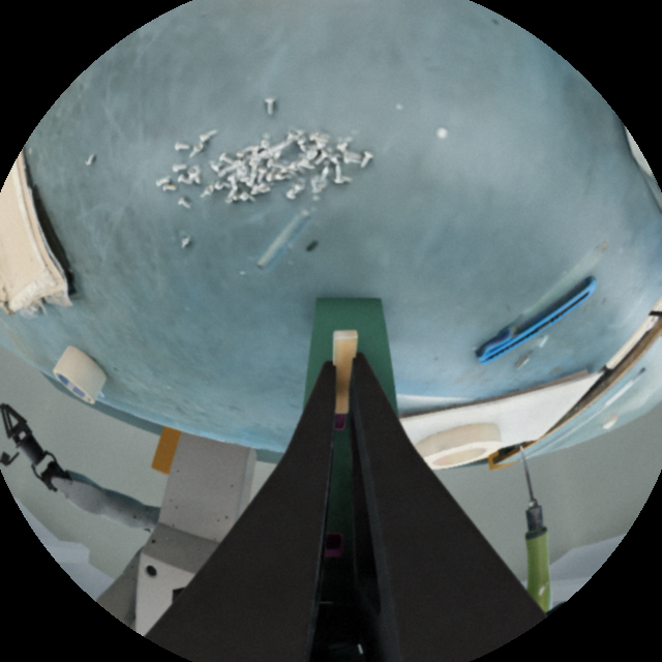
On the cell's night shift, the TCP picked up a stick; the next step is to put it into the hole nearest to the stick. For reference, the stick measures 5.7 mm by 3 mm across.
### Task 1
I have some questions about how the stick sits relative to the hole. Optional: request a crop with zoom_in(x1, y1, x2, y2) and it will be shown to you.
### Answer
zoom_in(270, 350, 380, 460)
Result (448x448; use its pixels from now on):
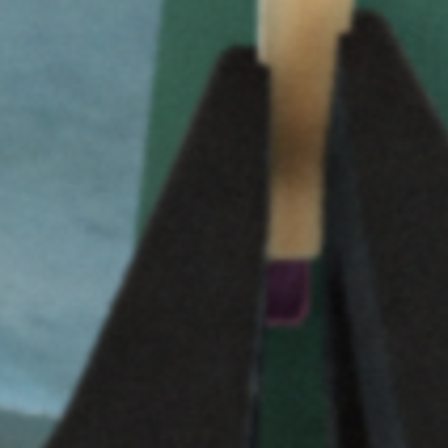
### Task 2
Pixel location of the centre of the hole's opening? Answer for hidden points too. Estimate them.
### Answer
(246,280)
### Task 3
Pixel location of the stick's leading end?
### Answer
(288,247)
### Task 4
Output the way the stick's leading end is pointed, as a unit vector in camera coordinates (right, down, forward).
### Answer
[0.00, 0.67, 0.74]
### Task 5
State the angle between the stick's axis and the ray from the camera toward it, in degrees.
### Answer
23.8
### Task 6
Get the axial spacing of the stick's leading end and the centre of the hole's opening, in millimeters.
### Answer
8.6
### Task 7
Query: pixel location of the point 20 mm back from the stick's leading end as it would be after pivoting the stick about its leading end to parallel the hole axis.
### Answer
(290,135)
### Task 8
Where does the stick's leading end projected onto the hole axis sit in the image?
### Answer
(243,243)
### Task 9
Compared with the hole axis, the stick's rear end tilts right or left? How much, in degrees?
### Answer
1.2° right
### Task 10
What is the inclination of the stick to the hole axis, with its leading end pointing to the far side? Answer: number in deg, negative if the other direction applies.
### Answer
2.0
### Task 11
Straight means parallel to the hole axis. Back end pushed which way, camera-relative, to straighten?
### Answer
Away from the camera.
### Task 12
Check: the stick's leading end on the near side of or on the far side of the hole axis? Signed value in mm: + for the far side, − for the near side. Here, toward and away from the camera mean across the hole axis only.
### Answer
-0.5
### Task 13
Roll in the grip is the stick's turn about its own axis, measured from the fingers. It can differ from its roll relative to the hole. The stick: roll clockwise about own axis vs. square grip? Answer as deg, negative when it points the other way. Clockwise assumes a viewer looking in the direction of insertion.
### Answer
-4.4
